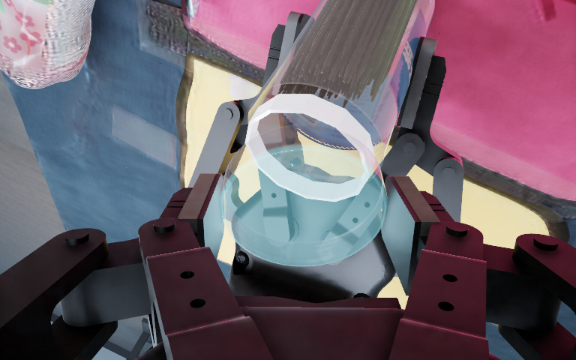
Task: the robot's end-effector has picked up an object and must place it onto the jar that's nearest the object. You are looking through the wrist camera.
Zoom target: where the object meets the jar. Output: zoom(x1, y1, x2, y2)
zoom(180, 10, 480, 310)
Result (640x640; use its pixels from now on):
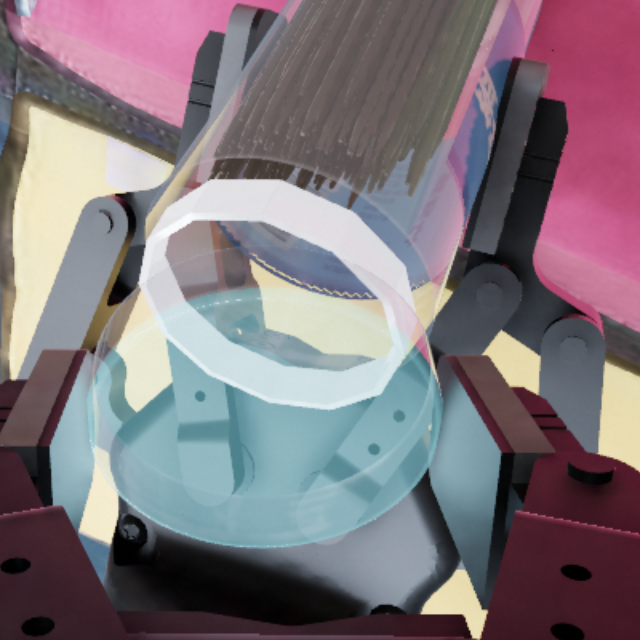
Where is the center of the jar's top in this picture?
(265, 319)
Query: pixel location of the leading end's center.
(262, 384)
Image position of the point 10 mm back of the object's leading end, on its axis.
(263, 427)
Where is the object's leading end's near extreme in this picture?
(312, 247)
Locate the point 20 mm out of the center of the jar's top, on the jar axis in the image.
(221, 407)
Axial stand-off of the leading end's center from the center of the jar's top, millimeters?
14.0 mm
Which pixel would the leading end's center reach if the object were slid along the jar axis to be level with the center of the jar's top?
(291, 322)
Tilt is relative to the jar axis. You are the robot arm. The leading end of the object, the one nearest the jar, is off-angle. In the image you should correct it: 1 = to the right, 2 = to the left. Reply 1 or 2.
1
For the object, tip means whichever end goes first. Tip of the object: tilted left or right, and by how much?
Left by 17°
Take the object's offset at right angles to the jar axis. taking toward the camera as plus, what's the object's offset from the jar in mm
+2.4 mm
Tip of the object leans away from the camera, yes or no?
Yes
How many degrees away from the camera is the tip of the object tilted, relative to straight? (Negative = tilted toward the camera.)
17°
